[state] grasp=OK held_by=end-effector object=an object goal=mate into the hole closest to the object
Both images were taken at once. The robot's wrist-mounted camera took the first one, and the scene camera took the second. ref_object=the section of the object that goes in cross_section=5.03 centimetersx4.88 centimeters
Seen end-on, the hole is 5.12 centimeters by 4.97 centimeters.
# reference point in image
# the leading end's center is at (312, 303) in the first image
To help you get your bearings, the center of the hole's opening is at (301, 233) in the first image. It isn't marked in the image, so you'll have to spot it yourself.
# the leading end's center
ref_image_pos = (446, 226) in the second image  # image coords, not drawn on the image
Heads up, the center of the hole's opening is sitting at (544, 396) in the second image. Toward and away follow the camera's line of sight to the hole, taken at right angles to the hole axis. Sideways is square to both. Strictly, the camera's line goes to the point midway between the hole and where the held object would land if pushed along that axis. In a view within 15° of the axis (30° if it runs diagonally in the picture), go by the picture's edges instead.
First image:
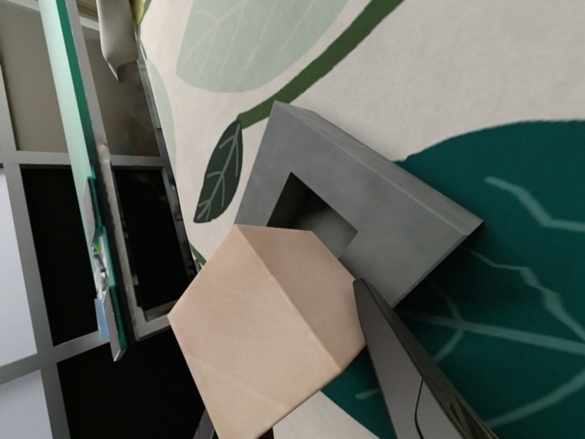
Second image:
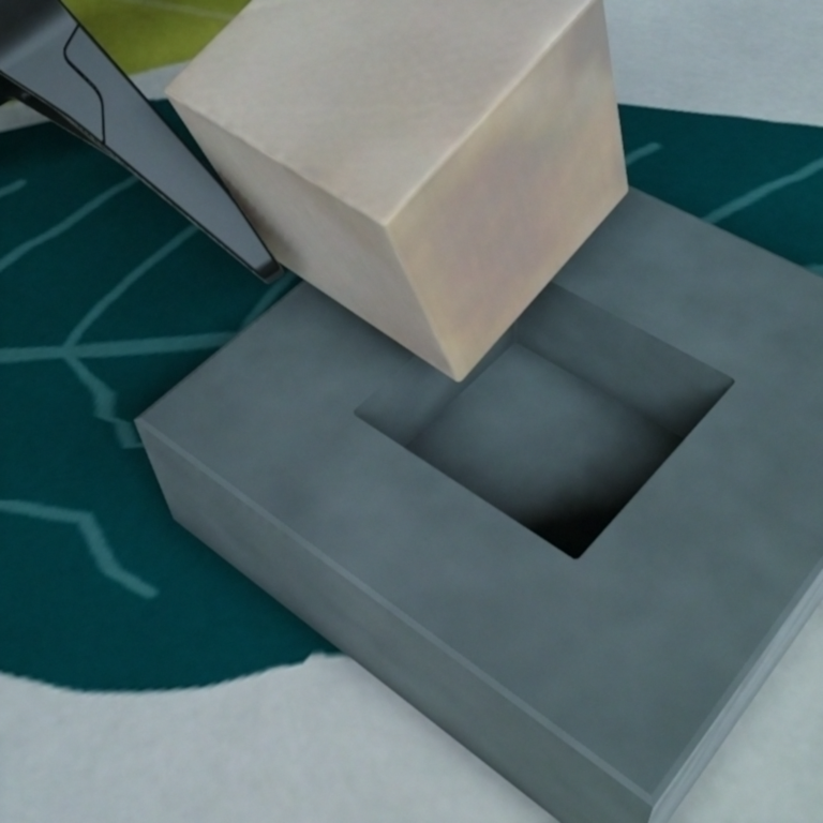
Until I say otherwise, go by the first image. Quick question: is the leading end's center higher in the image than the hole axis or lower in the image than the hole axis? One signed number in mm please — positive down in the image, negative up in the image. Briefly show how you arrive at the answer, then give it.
Leading end at (312, 303), hole at (301, 233)
Gap along the axis ≈ 15.4 mm
Pushed straight in, it lands at (331, 292)
Its miss has a component of 65.3 px down in the image
Scale that way ≈ 1.9 px/mm
Offset = 65.3 / 1.9 = 34.4 mm
So: +34.4
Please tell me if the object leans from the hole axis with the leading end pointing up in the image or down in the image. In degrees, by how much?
6° down
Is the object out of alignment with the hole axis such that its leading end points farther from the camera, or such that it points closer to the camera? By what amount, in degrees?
15° farther
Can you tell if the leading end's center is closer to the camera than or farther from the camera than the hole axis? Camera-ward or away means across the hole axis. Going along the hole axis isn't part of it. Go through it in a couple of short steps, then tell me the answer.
The first image: leading end at (312, 303), hole at (301, 233)
The second image: leading end at (446, 226), hole at (544, 396)
Let g be the gap along the axis, d the offset away from the first image's camera, and s the offset downward in the first image
s ≈ 34.3 mm
In the first image it looks 3.3 mm out along the axis: 0.69 g + 0.71 d - 0.13 s = 3.3
In the second image it looks -20.6 mm across the axis (right is positive): 0.87 d - 0.5 s = -20.6
Solving: g = 15.3 mm, d = -4.0 mm
So: closer
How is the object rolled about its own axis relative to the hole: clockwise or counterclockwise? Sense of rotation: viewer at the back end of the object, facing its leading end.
clockwise
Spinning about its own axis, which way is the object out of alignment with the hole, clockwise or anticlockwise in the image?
It's out clockwise.
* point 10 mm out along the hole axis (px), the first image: (288, 237)
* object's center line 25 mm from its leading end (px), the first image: (281, 317)
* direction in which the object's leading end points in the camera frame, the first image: [0.55, 0.08, 0.83]
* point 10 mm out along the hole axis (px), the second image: (546, 361)
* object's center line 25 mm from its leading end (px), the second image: (413, 143)
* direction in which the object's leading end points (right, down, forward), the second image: [0.25, 0.42, 0.87]
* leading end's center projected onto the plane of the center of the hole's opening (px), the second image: (448, 283)
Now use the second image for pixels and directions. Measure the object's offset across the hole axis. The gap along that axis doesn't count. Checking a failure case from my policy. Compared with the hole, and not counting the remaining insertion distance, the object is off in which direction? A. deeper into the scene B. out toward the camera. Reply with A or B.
A
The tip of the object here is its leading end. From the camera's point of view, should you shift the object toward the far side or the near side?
The near side
